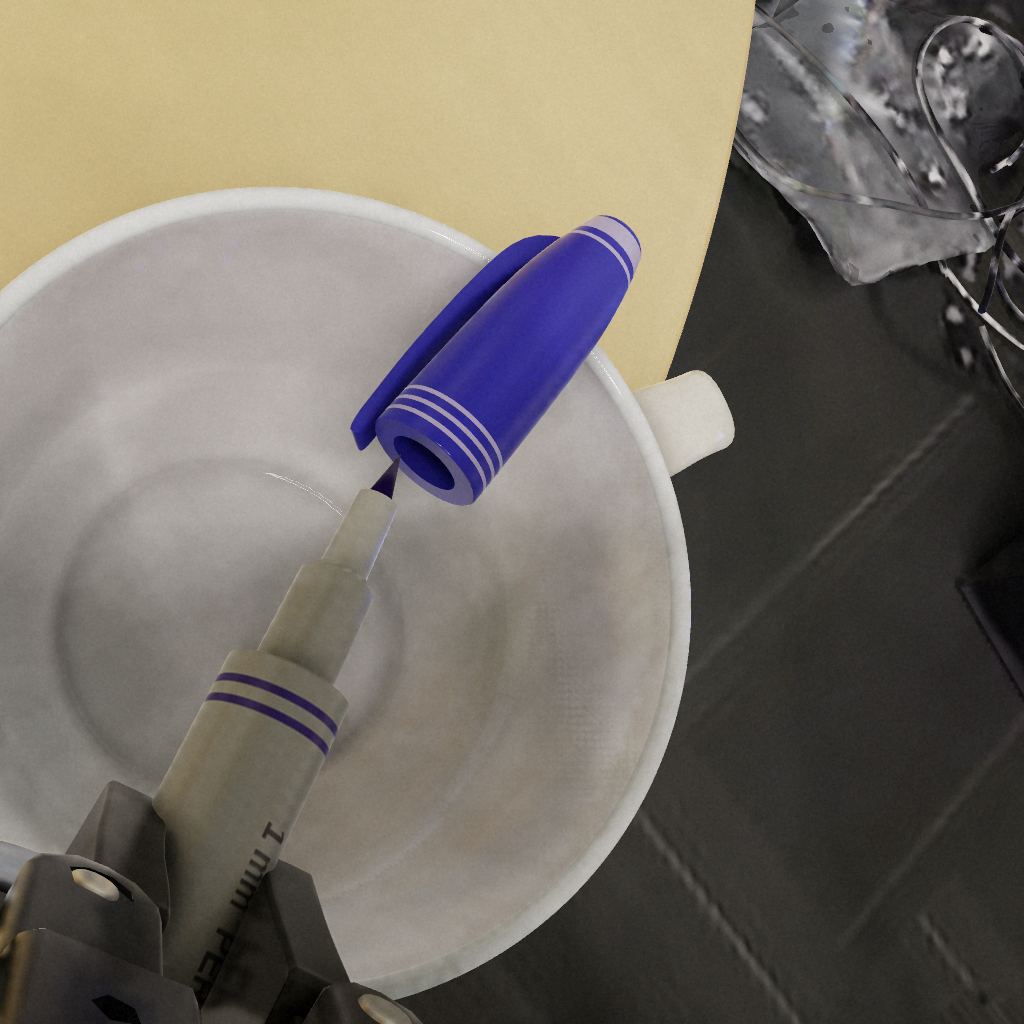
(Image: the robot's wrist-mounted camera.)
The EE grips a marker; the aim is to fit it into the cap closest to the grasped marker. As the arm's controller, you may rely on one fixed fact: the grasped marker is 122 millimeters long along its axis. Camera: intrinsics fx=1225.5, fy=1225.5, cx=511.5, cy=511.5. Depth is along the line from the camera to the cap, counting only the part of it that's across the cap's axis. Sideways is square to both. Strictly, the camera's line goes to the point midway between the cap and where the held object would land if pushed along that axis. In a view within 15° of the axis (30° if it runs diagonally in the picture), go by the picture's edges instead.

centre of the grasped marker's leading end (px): [401, 453]
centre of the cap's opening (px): [423, 463]
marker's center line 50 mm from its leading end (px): [232, 796]
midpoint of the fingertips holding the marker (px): [163, 908]
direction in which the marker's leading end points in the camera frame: [0.35, -0.82, 0.46]
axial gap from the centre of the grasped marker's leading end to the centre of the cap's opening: 4.3 mm
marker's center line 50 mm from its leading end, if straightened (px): [144, 749]
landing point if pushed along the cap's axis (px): [420, 430]

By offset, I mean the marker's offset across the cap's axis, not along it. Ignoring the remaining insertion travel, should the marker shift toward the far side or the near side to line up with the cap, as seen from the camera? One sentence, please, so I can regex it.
It should shift toward the far side.

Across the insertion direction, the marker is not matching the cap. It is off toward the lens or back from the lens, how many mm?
Toward the lens, 8.9 mm.

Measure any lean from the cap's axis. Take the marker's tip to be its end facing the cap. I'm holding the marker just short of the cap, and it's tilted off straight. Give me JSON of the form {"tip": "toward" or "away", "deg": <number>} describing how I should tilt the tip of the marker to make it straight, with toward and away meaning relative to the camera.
{"tip": "toward", "deg": 8}

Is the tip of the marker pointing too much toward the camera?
No

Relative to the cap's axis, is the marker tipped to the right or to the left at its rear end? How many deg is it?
right, 13°
